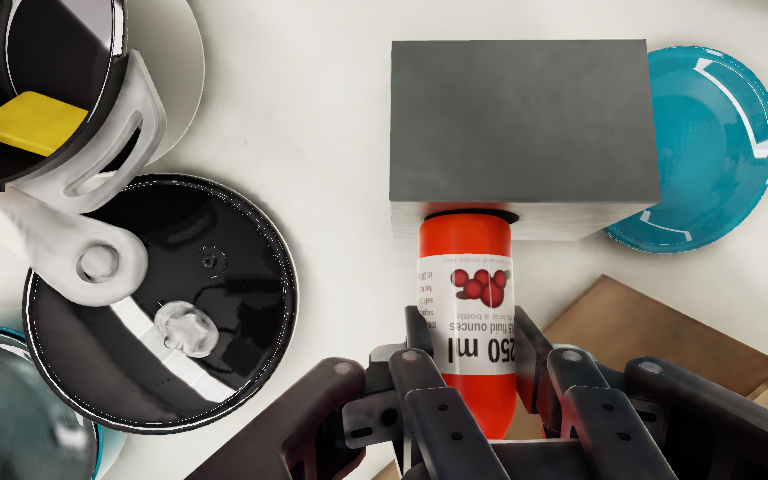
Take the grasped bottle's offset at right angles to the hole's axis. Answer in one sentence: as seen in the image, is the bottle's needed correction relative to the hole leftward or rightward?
Its needed correction is rightward.
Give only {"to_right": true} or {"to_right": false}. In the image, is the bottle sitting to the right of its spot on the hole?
{"to_right": false}
